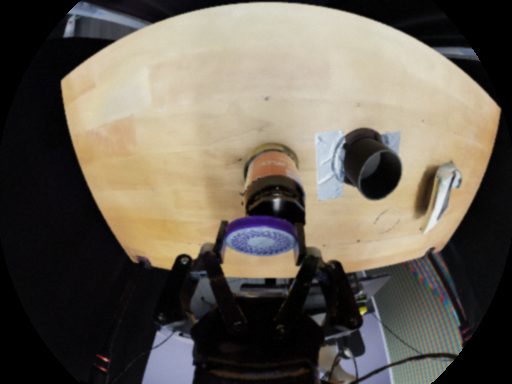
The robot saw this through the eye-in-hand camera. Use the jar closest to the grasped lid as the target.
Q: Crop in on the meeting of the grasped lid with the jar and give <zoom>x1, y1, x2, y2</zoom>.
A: <zoom>140, 150, 320, 330</zoom>
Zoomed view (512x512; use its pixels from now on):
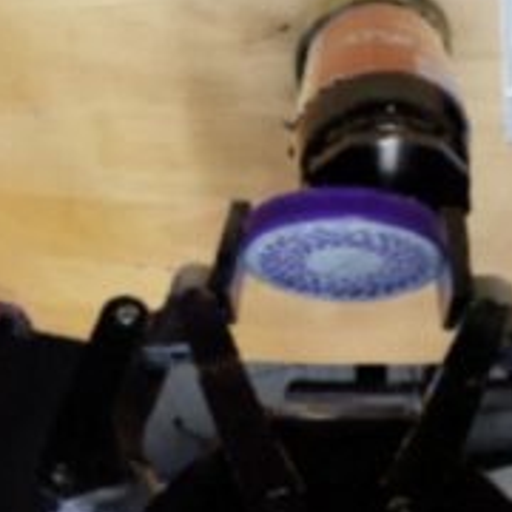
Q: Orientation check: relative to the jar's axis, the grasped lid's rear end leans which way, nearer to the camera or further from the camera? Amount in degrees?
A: 16.1° further
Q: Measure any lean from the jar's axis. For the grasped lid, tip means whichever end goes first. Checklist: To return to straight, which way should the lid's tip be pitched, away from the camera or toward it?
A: The tip should be pitched 16.1° away from the camera.
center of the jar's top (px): [387, 208]
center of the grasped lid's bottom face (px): [344, 241]
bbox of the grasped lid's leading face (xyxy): [241, 185, 447, 280]
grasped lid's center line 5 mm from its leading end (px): [344, 255]
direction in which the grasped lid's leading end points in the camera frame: [0.04, -0.76, 0.65]
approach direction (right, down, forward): [0.04, -0.55, 0.84]
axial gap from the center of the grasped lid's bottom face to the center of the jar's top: 16 mm
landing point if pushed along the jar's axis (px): [345, 208]
